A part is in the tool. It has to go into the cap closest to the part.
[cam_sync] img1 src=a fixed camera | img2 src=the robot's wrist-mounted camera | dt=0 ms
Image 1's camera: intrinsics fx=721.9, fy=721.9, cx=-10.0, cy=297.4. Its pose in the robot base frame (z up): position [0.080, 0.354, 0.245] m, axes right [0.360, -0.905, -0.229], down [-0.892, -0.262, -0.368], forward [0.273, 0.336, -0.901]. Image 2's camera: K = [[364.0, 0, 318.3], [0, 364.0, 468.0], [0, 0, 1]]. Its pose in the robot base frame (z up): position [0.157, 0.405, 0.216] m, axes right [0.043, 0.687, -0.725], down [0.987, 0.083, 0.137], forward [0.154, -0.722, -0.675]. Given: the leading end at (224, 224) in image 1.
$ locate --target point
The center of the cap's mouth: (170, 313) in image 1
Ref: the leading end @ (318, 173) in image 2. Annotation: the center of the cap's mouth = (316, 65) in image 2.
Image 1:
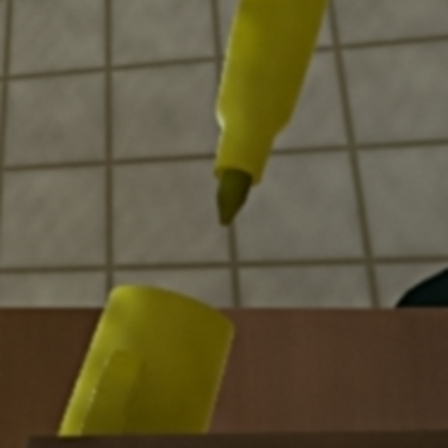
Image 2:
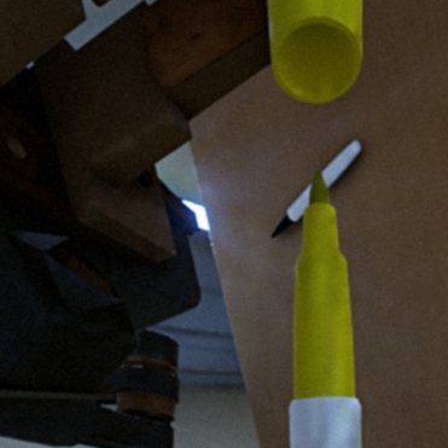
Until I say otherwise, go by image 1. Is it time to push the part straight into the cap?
Not yet. Swing the part's back end 2.5° right and 2.2° away from the camera, pivoting on its leading end. Move the part 2.6 mm left. Then push it straight in.
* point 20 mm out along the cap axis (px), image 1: (222, 152)
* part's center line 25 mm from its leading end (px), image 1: (273, 36)
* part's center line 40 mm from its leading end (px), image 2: (325, 424)
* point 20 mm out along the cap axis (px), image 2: (320, 213)
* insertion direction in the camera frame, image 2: [-0.03, -0.99, -0.14]
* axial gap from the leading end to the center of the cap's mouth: 12.5 mm
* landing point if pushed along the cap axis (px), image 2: (315, 84)
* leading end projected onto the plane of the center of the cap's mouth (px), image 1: (192, 325)
